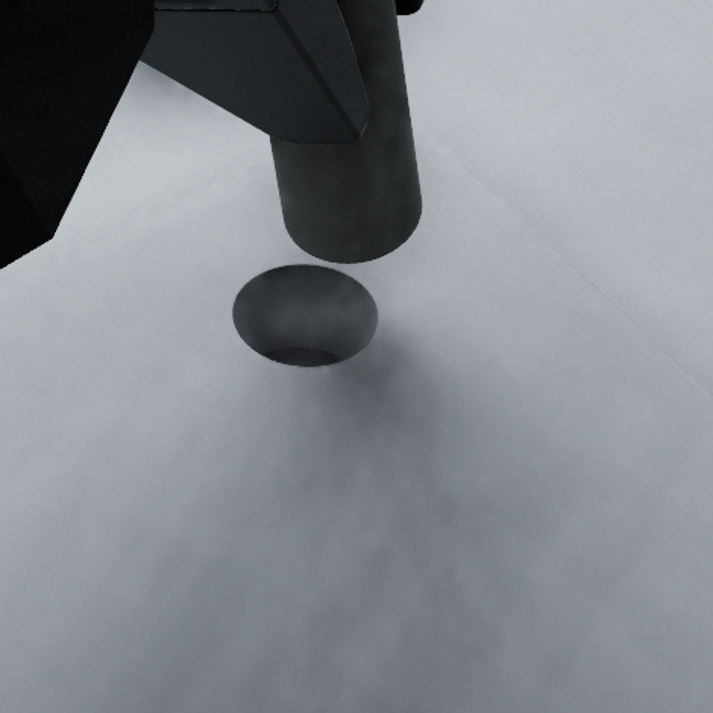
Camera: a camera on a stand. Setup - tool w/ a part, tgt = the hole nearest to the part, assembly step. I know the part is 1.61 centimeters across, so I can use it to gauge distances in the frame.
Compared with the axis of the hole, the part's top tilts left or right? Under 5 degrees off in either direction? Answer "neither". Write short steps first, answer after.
Bottom at (353, 211)
10 mm back along its center line: (344, 156)
If it were straight, that would be at (357, 147)
The difference has a component of 12.2 px left
At about 8.79 px/mm, that's 12.2 / 8.79 = 1.4 mm
Its top leans asin(1.4 / 10) = 8° that way, so its bottom points right
Final answer: Left

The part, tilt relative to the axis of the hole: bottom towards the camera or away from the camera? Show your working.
If it were straight, the part would be seen about 47° from end-on
It's seen about 39° from end-on
Its top leans 47 - 39 = 8° towards the camera, so its bottom points away from the camera
Final answer: Away

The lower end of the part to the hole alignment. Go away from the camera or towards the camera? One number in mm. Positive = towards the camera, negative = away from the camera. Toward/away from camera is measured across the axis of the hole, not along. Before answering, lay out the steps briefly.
Bottom at (353, 211), hole at (305, 314)
Gap along the axis ≈ 12.2 mm
Pushed straight in, it lands at (347, 287)
Its miss has a component of 30.1 px away from the camera
Scale that way ≈ 5.97 px/mm
Offset = 30.1 / 5.97 = 5.0 mm
Final answer: 5.0

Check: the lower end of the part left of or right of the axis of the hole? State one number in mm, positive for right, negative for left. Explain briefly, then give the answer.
Bottom at (353, 211), hole at (305, 314)
Gap along the axis ≈ 12.2 mm
Pushed straight in, it lands at (347, 287)
Its miss has a component of 40.4 px right
Scale that way ≈ 8.59 px/mm
Offset = 40.4 / 8.59 = 4.7 mm
Final answer: 4.7

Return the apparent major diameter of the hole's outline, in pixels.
145

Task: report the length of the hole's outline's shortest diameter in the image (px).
100

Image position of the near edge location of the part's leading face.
(351, 266)

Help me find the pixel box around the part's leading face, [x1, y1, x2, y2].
[283, 157, 422, 266]

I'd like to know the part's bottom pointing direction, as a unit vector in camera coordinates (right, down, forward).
[0.14, 0.63, 0.76]

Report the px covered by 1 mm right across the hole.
8.6

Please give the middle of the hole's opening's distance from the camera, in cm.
60.1 cm

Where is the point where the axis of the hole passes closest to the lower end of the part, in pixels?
(310, 238)
